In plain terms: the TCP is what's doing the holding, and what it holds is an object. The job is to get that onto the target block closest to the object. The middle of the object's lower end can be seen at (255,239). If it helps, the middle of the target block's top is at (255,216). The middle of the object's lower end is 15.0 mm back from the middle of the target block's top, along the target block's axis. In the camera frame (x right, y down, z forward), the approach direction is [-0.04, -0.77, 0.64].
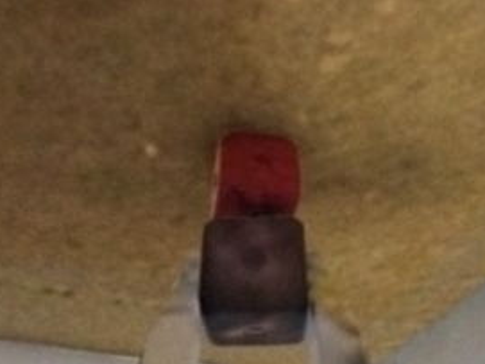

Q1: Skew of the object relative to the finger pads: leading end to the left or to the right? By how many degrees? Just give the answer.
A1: 0°

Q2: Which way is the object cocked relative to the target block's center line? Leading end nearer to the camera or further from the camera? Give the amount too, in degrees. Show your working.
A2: If it were straight, the object would be seen about 55° from end-on
It's seen about 59° from end-on
Its tail end leans 59 - 55 = 4° further from the camera, so its leading end points nearer to the camera
Answer: 4° nearer

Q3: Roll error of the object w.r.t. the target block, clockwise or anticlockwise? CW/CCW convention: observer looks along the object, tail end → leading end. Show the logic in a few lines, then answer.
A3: Across its leading end, its midline runs from (209,240) to (300,238)
Matched to the target block, that would run from (209,235) to (299,243)
So it's rolled about 12° anticlockwise
Answer: Anticlockwise

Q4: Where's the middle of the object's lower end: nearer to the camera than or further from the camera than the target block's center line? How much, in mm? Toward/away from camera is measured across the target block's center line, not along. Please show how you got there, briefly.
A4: Leading end at (255,239), target block at (255,216)
Gap along the axis ≈ 15.0 mm
Pushed straight on, it lands at (254,208)
Its miss has a component of 8.2 px nearer to the camera
Scale that way ≈ 1.54 px/mm
Offset = 8.2 / 1.54 = 5.3 mm
Answer: 5.3 mm nearer

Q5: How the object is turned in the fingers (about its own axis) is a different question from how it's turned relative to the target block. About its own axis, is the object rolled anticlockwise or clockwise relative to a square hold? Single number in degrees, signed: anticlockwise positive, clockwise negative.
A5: 3

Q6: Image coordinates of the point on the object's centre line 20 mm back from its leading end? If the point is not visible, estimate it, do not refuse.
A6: (255,287)

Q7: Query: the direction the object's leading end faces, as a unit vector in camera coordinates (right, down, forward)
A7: [-0.02, -0.81, 0.58]

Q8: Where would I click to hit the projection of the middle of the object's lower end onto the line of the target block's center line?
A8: (255,247)

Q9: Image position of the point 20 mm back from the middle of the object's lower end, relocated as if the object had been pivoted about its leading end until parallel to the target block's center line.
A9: (256,286)
